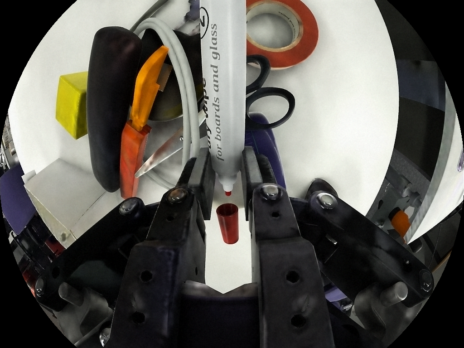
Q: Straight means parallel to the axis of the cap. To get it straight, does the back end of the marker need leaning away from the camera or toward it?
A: Away from the camera
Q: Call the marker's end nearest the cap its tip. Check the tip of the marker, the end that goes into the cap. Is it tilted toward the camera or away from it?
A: Away from it
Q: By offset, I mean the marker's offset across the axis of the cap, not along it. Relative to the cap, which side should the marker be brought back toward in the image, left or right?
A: Left
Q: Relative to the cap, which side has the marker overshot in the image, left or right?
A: Right
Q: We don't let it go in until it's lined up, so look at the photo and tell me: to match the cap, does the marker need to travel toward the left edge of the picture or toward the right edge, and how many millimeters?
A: Toward the left edge, 2.0 mm
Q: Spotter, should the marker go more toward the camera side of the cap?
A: Yes
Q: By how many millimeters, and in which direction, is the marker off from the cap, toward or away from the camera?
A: 7.3 mm away from the camera
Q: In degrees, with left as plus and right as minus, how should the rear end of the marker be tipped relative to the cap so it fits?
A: +2.7°
